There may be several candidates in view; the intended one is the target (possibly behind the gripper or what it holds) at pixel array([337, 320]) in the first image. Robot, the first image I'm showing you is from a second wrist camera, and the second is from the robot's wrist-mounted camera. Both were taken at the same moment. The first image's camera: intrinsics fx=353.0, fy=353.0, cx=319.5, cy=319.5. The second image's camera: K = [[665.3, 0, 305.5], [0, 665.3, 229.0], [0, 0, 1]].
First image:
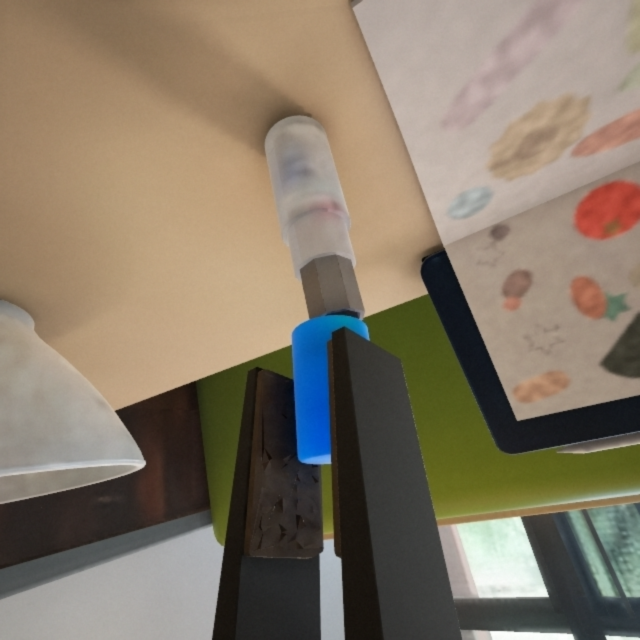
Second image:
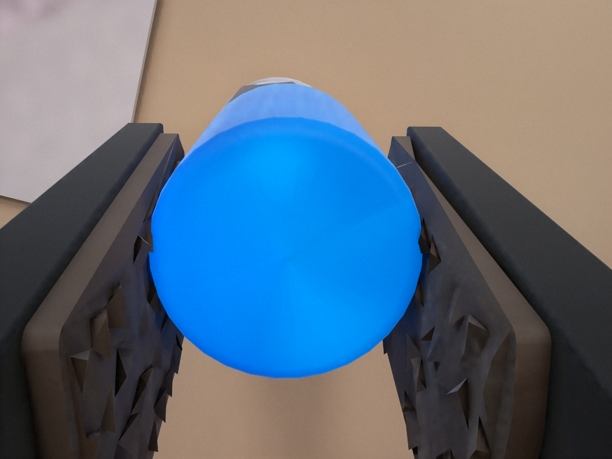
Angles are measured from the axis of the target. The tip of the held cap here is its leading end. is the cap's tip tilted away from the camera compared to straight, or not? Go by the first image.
yes
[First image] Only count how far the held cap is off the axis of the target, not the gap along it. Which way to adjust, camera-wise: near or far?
Far.
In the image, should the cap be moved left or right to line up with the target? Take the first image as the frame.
Right
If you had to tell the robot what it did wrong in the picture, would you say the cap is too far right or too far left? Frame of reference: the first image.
I'd say it's too far left.
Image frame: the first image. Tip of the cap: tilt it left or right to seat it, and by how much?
Left by 6°
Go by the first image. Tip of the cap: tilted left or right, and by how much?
Right by 6°
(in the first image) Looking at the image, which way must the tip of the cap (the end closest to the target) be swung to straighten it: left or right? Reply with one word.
left
